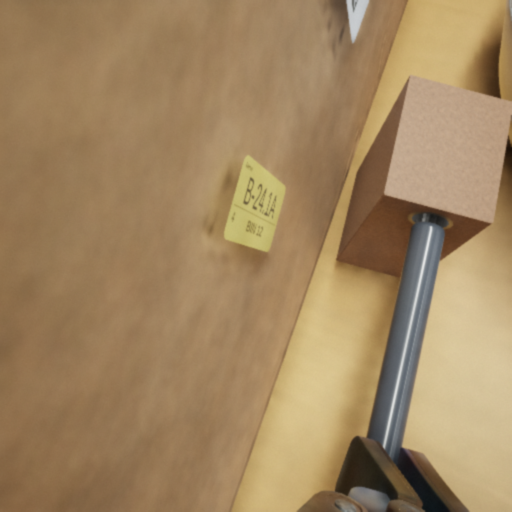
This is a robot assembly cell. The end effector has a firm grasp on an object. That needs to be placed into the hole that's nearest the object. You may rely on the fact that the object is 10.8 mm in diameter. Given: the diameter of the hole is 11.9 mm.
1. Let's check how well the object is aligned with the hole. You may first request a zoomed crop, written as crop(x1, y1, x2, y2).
crop(342, 190, 512, 360)
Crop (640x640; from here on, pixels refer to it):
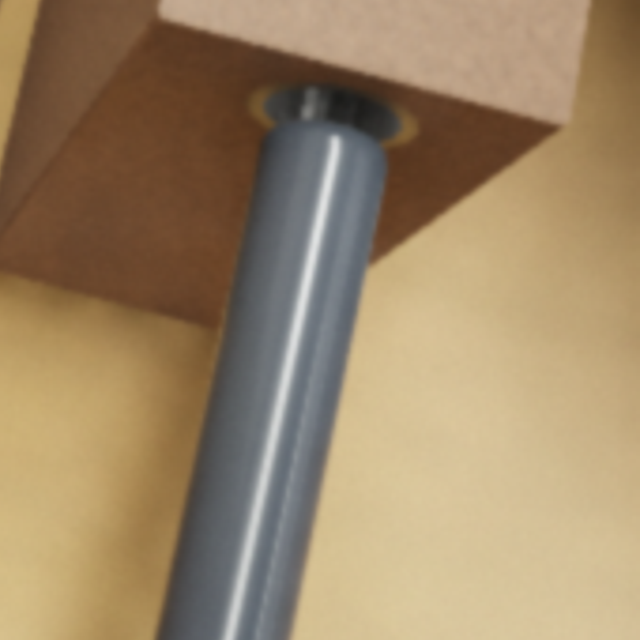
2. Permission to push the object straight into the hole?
Yes. It's lined up and straight, so push it straight in.
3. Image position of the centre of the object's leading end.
(327, 136)
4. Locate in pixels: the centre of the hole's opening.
(331, 116)
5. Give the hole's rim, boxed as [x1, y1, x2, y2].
[262, 88, 402, 143]
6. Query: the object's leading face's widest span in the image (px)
126
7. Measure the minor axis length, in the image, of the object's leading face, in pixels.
41
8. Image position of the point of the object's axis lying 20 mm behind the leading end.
(282, 352)
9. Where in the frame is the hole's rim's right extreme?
(403, 128)
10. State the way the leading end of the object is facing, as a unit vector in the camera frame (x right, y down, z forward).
[0.26, -0.94, 0.23]
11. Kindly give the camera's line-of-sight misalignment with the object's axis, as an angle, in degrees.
70
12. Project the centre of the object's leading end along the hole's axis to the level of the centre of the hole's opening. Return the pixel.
(331, 116)
